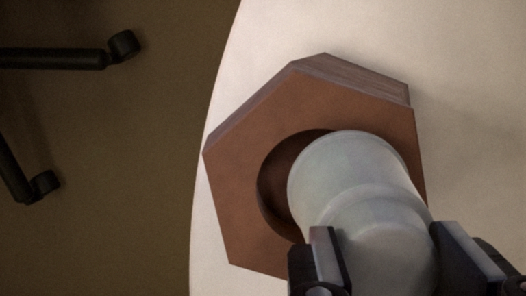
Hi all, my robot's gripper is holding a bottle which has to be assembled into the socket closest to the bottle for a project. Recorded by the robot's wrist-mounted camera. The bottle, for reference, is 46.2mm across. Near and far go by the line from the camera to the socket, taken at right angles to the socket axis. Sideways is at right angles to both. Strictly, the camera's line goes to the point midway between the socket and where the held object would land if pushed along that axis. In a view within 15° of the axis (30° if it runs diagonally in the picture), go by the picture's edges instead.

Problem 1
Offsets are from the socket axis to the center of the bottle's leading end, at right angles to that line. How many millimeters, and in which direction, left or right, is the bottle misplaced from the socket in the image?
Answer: 10 mm, right

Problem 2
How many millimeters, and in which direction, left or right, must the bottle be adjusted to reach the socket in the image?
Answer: 10 mm, left

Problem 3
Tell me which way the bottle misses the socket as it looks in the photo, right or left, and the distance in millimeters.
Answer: Right, 10 millimeters
